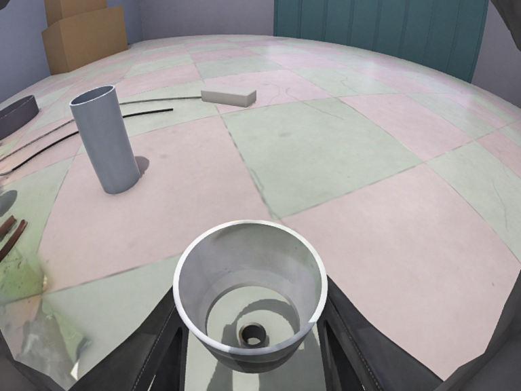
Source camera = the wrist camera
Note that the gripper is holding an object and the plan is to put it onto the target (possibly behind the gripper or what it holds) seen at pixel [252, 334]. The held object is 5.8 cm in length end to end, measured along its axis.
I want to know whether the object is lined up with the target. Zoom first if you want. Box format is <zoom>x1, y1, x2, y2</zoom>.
<zoom>170, 230, 320, 380</zoom>
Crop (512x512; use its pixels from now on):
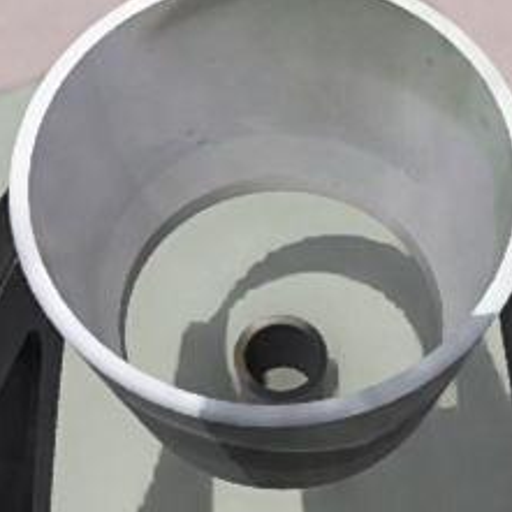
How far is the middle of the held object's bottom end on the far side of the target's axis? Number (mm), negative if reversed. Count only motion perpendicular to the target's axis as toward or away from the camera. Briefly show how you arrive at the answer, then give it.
Leading end at (281, 327), target at (280, 355)
Gap along the axis ≈ 29.0 mm
Pushed straight on, it lands at (284, 371)
Its miss has a component of 15.5 px to the near side
Scale that way ≈ 4.84 px/mm
Offset = 15.5 / 4.84 = 3.2 mm
Answer: -3.2
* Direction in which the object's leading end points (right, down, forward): [-0.01, 0.73, 0.68]
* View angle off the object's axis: 17°
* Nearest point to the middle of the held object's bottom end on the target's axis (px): (277, 309)
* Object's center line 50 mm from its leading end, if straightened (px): (273, 191)
